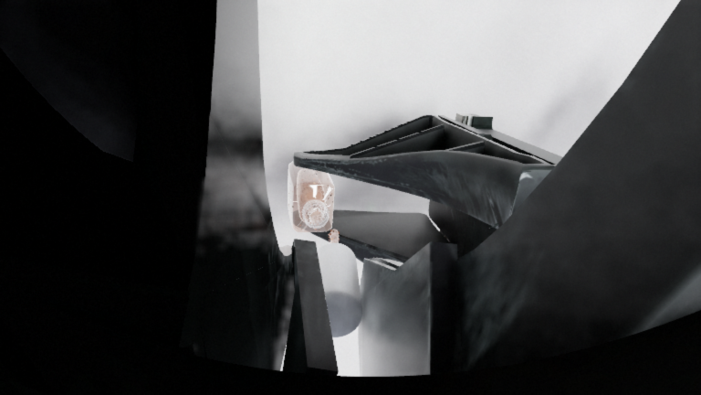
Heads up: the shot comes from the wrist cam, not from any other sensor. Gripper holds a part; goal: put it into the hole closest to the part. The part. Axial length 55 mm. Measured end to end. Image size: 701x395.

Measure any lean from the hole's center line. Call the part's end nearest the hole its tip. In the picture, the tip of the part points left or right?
right
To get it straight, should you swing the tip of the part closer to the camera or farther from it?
closer
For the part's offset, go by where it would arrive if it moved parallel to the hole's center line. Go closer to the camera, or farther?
Farther.
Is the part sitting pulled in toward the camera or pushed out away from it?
Pulled in toward the camera, 1.2 mm.
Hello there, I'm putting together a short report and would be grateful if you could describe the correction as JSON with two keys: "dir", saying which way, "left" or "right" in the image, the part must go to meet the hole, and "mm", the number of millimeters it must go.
{"dir": "left", "mm": 4.7}
